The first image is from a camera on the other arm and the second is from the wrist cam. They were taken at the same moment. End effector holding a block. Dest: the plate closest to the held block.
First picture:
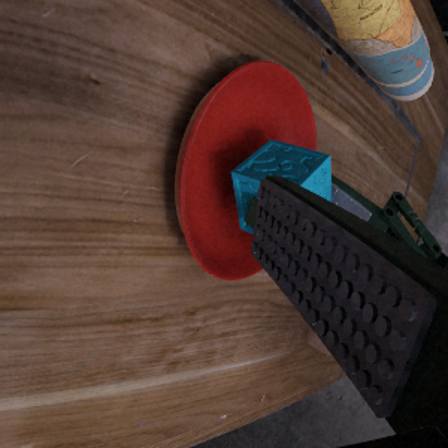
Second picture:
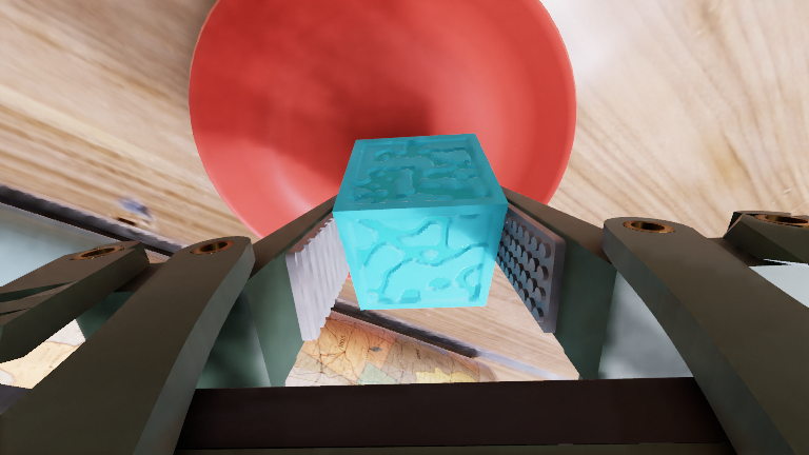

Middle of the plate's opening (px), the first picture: x=262, y=175
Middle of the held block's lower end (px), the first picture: x=256, y=183
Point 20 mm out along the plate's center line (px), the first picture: x=284, y=181
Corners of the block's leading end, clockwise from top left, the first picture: x=230, y=171, x=270, y=139, x=277, y=194, x=240, y=229
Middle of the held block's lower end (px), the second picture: x=416, y=187
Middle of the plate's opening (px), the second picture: x=387, y=181
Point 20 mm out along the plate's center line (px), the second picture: x=386, y=207
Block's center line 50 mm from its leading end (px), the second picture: x=421, y=266
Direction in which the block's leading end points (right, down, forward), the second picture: [0.01, -0.65, 0.76]
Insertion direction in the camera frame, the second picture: [-0.02, -0.69, 0.73]
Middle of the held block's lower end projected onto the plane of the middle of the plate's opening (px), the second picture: x=416, y=182
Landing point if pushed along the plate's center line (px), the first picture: x=251, y=182
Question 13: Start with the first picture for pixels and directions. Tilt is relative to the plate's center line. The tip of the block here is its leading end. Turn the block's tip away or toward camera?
away
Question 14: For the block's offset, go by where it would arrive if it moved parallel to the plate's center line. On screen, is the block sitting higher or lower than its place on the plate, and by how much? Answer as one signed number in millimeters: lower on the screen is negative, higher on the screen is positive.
-8 mm
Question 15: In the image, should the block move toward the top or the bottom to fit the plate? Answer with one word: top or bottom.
top
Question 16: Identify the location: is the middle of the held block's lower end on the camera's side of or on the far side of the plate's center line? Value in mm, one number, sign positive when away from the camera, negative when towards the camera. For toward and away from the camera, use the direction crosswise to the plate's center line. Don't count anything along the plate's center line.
-12
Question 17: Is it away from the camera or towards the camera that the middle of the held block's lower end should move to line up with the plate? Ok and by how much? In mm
Away, 12 mm
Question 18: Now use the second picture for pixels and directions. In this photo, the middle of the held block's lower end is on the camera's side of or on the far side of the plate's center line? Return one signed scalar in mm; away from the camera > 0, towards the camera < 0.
+1
